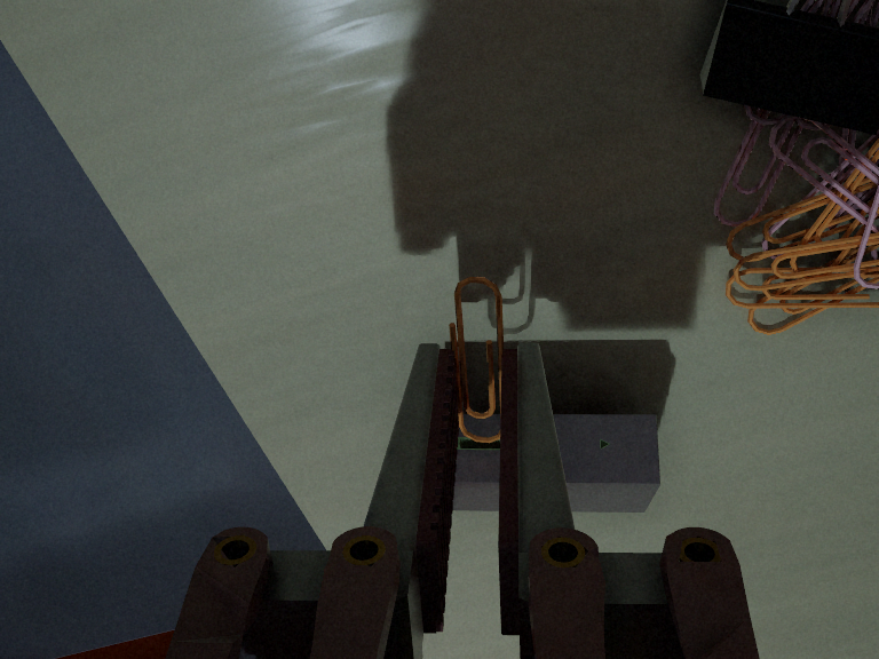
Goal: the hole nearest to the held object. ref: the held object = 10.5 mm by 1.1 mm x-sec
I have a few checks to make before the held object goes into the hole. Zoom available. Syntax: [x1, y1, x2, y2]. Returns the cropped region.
[380, 310, 580, 510]
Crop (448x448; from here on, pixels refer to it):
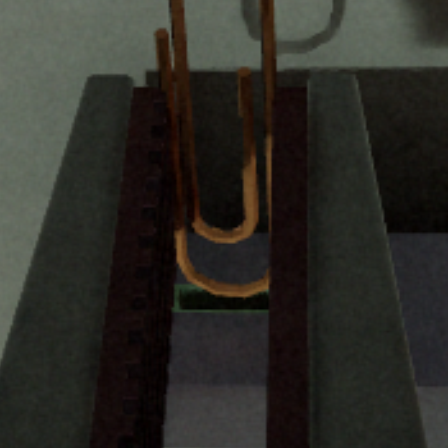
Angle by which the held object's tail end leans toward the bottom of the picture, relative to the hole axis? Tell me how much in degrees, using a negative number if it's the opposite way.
-24
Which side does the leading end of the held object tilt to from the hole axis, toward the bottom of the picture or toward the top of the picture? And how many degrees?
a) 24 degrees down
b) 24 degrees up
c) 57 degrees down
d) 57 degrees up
a
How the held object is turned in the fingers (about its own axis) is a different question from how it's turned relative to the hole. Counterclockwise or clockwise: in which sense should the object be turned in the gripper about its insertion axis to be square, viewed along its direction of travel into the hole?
Counterclockwise
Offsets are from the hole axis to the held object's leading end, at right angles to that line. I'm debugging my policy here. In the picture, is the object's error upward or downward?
Downward
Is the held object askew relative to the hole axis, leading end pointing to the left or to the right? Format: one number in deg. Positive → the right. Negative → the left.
0
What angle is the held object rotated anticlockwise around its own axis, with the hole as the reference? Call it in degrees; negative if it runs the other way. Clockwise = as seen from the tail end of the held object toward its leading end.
-6
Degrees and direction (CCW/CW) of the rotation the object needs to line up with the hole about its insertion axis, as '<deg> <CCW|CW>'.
6 CCW
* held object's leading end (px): x=230, y=293
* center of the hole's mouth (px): x=236, y=298
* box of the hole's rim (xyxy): [177, 287, 296, 310]
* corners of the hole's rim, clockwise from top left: x=177, y=287, x=296, y=287, x=296, y=310, x=177, y=309
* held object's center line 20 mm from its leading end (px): x=221, y=152
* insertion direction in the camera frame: [0.08, 0.36, 0.93]
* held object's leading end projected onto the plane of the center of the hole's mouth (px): x=232, y=307
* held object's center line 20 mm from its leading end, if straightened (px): x=222, y=234
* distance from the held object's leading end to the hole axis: 1.0 mm
